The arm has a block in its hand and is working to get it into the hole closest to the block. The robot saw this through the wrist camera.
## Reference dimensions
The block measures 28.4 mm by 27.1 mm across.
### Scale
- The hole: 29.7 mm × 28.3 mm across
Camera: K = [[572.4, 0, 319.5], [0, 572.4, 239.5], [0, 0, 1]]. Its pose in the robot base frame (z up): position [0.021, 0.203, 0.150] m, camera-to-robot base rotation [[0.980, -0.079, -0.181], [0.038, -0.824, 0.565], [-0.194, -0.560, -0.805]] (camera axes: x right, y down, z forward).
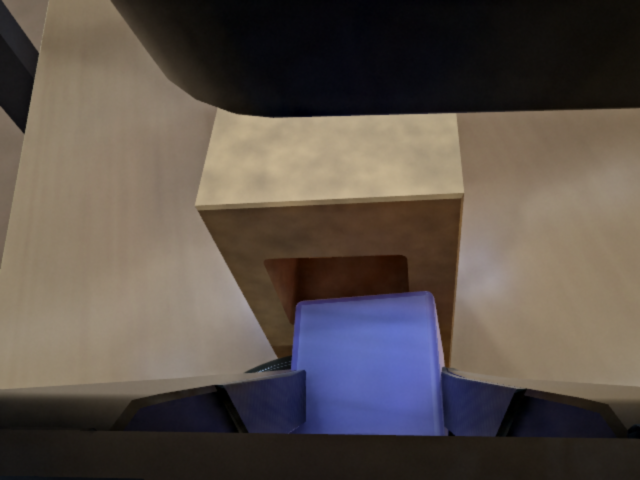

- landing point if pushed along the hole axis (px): [374, 302]
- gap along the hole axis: 6 mm
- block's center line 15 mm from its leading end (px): [374, 395]

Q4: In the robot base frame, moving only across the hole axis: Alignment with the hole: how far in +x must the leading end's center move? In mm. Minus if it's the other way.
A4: -6
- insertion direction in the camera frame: [0.06, -0.83, 0.56]

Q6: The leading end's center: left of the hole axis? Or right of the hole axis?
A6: right

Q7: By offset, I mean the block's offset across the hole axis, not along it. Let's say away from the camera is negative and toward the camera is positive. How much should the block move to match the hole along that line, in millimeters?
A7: +3 mm

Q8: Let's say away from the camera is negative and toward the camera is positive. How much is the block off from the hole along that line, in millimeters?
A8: -3 mm

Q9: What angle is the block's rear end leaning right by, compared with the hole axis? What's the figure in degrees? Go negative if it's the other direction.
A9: 1.0

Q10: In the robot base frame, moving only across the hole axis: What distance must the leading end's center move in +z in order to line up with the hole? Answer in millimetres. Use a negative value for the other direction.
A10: 4
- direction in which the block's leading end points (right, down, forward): [0.05, -0.81, 0.58]

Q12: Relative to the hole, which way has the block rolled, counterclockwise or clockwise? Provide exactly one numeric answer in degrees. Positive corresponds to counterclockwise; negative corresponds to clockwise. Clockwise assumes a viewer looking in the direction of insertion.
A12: 5.0

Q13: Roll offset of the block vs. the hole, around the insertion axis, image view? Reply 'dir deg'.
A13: ccw 5.0
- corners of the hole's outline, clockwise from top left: [261, 259], [407, 254], [411, 324], [291, 325]

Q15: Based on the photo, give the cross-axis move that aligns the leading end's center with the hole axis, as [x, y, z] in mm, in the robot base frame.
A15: [-6.3, 0.2, 4.3]

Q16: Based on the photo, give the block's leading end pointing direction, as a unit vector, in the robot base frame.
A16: [0.01, 1.00, -0.02]

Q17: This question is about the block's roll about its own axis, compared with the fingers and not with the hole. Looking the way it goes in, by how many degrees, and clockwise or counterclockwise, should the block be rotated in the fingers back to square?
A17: It should be rotated 8.7° clockwise back to square.

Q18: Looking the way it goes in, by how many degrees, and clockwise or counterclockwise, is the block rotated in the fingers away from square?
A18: It's rotated 8.7° counterclockwise away from square.
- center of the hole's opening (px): [342, 294]

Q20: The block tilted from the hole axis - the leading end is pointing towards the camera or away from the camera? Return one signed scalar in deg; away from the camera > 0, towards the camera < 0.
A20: 1.3
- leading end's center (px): [374, 326]
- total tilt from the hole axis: 1.6°
